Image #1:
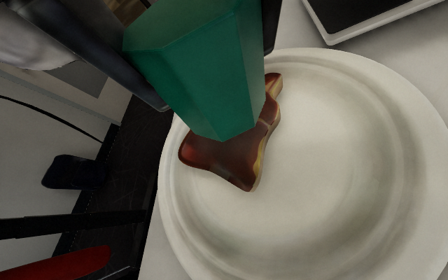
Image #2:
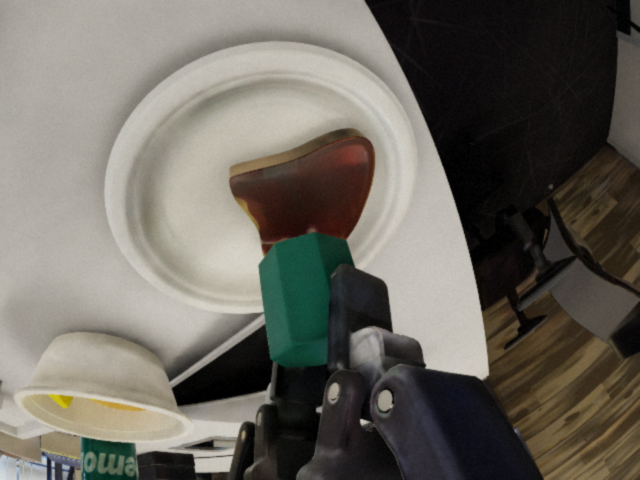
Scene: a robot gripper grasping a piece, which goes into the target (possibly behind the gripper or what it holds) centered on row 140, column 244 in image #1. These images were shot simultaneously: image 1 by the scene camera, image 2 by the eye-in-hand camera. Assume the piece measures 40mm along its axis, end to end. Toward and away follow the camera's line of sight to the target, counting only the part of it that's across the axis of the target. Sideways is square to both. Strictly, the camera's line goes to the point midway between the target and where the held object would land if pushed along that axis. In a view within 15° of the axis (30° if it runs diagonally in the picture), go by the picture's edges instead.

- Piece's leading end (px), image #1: (224, 107)
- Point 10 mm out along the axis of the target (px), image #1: (239, 134)
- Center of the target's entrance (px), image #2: (275, 219)
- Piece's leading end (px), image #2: (305, 261)
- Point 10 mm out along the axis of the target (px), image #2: (279, 233)
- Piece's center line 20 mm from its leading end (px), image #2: (315, 303)
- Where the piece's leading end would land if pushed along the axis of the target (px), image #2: (292, 226)
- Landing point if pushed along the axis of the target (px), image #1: (240, 127)
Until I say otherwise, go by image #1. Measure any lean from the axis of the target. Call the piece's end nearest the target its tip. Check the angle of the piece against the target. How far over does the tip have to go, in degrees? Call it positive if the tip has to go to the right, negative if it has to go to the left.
+10°
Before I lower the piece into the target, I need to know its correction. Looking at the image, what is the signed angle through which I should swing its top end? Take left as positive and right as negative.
10°
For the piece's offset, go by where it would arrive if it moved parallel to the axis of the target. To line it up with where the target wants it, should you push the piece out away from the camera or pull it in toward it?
Pull in
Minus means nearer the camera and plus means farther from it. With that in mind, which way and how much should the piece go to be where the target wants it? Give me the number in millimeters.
-9.8 mm
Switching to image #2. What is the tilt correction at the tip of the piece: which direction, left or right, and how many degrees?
Left, 6°
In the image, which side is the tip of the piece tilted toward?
Right
